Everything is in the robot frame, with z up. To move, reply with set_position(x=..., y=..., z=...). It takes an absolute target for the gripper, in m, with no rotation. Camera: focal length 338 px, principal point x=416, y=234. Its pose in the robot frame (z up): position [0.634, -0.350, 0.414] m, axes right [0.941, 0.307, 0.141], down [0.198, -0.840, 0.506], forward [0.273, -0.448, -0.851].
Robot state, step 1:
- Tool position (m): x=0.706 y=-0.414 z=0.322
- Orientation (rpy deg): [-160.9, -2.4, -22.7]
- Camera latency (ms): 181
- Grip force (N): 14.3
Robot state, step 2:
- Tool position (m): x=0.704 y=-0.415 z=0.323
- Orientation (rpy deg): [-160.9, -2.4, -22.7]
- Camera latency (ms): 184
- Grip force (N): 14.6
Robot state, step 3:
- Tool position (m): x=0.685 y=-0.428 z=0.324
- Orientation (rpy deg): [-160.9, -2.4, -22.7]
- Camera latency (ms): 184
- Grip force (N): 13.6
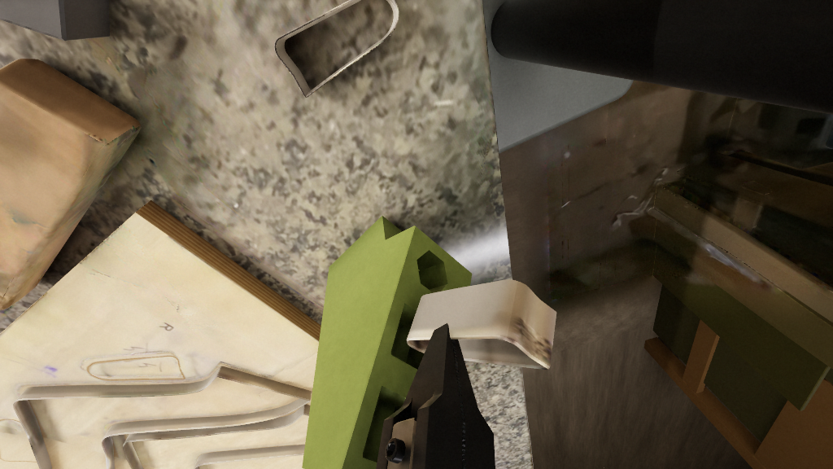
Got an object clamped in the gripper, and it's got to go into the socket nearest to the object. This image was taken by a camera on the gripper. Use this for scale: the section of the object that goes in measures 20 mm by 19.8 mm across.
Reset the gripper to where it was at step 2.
set_position(x=0.704, y=-0.415, z=0.323)
